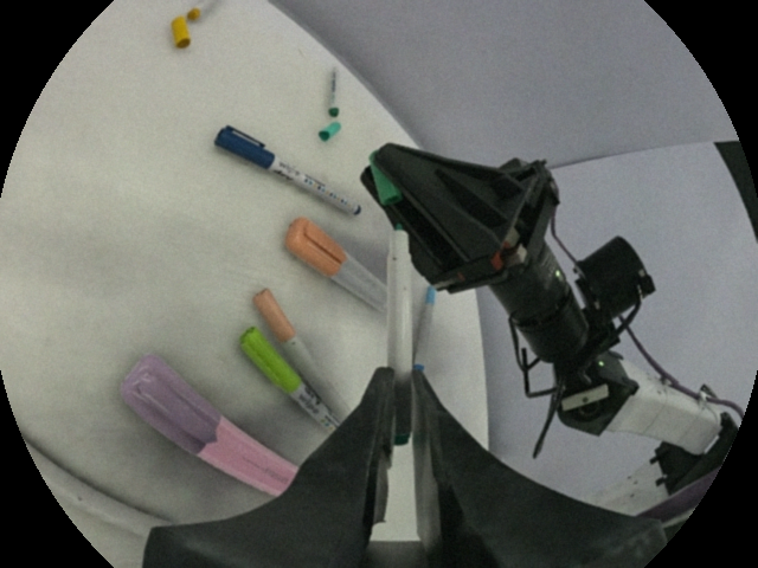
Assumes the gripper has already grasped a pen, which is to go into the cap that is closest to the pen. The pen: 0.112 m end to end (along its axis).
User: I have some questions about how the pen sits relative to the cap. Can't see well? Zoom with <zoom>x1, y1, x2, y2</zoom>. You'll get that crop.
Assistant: <zoom>330, 180, 450, 300</zoom>
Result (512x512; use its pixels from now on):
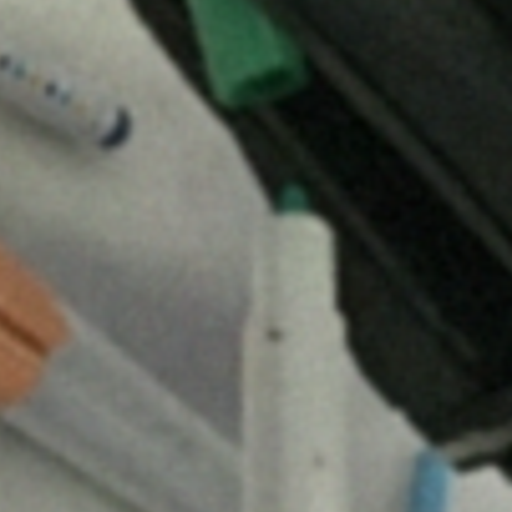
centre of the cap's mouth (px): (263, 86)
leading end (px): (292, 186)
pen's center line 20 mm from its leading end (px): (295, 331)
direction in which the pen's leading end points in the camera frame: [0.01, -0.96, 0.28]
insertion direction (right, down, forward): [-0.24, -0.97, 0.08]
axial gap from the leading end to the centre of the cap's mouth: 14 mm
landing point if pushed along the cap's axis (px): (265, 90)
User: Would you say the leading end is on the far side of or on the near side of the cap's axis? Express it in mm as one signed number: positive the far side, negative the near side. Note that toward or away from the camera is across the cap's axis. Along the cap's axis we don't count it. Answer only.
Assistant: 2
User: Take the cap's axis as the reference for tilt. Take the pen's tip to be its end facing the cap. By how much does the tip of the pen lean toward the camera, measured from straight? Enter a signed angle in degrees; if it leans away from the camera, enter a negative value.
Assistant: -14°
